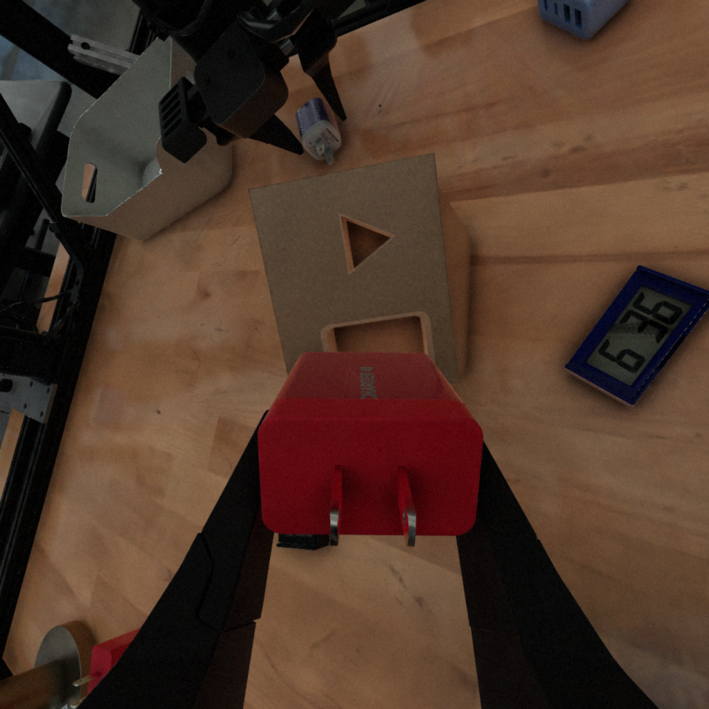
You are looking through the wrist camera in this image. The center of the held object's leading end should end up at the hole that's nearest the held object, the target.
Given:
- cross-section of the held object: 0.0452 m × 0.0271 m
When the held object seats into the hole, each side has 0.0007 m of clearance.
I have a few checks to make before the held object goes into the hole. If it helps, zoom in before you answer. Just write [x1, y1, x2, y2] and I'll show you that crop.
[170, 270, 570, 670]
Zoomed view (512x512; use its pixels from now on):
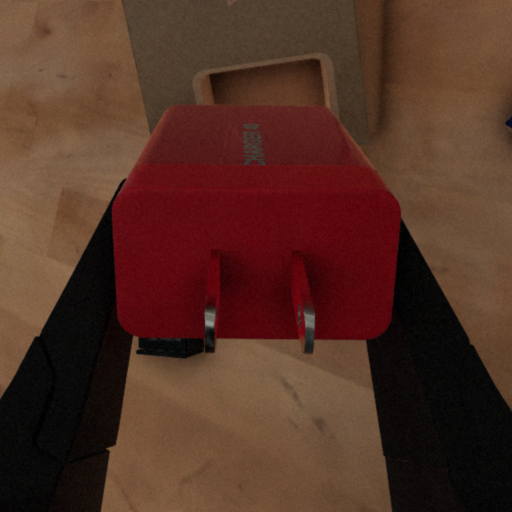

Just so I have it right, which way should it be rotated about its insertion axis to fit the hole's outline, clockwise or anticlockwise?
Anticlockwise

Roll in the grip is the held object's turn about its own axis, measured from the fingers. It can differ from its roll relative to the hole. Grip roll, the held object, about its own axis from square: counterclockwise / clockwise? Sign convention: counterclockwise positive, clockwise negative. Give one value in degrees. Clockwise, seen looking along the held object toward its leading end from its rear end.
1

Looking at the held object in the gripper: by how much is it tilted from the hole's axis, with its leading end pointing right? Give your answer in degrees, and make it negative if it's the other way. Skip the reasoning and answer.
-4

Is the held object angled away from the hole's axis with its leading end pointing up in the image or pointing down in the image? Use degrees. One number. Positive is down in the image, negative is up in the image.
0
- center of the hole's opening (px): [266, 103]
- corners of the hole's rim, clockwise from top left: [198, 75], [324, 56], [333, 131], [211, 147]
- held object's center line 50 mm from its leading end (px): [254, 250]
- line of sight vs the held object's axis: 19 deg
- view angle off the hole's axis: 14 deg
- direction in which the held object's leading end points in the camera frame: [0.00, -0.24, 0.97]
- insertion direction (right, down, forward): [0.08, -0.25, 0.97]
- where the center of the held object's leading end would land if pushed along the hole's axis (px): [256, 102]
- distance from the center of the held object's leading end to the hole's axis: 3.6 mm
